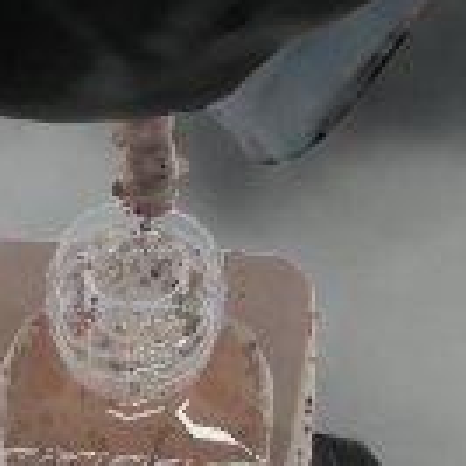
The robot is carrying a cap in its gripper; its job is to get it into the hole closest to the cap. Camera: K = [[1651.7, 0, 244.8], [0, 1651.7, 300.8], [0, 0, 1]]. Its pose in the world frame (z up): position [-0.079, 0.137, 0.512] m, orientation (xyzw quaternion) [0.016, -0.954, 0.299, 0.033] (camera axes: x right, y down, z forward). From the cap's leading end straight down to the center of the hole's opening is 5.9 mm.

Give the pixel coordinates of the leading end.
[147, 197]
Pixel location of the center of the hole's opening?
[136, 260]
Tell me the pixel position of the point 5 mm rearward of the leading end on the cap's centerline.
[143, 157]
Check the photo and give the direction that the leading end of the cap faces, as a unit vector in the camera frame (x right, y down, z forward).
[-0.01, 0.42, 0.91]
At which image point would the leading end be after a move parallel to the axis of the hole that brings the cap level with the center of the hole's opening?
[145, 254]
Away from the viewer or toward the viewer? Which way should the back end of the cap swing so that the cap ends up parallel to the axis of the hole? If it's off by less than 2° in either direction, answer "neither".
away
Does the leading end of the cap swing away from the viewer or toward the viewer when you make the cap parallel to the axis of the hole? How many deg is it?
toward, 10.0°
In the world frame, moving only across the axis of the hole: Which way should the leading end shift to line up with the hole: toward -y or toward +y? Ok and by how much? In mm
+y, 0.5 mm
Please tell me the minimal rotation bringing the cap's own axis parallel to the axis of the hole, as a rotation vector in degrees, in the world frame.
[10, -3, 0]
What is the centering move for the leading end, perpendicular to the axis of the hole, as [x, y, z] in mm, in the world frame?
[0.6, 0.5, 0.0]
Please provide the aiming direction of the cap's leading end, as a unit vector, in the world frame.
[-0.06, -0.17, -0.98]
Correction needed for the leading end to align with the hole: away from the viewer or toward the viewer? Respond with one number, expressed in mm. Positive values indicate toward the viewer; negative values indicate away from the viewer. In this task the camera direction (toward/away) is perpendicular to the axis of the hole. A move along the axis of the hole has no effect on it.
0.5
